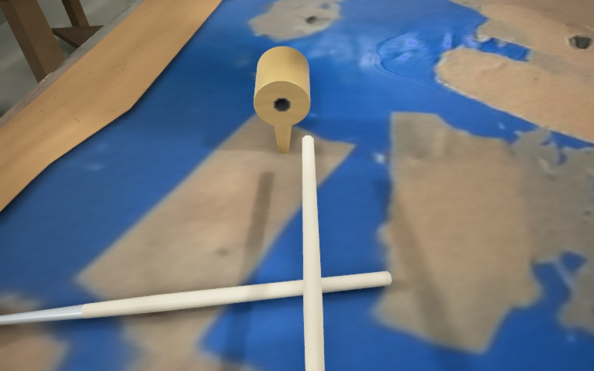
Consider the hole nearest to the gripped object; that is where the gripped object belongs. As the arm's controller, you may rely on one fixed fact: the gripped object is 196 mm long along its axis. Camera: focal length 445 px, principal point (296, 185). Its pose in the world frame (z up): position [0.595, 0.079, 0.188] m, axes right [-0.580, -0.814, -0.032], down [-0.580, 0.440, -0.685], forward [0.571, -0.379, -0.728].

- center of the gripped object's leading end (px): (307, 139)
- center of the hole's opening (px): (281, 104)
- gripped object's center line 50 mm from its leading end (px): (309, 202)
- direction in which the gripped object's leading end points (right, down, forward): [0.00, -0.66, 0.75]
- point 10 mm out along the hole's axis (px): (281, 116)
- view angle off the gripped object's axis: 35°

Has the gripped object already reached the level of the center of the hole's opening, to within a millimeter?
no
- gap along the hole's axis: 18.9 mm
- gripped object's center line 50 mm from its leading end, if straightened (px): (309, 210)
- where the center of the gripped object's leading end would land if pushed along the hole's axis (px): (307, 117)
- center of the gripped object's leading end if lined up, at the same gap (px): (281, 126)

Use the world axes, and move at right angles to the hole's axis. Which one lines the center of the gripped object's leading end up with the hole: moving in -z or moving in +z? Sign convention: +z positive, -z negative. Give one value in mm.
9.2

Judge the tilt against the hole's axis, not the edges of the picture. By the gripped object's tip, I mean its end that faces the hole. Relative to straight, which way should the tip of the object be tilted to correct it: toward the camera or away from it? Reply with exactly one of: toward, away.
toward

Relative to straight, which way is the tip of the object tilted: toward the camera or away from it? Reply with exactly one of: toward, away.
away

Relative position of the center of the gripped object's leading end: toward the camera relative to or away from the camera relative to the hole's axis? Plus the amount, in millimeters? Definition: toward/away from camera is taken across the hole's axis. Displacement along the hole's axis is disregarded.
away, 8.7 mm

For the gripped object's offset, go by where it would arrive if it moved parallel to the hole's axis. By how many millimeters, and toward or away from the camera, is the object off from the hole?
8.7 mm away from the camera.

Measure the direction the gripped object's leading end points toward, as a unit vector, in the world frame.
[0.81, -0.58, -0.10]

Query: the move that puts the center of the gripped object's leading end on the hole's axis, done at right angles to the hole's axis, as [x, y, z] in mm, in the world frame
[8.0, 11.2, 9.2]
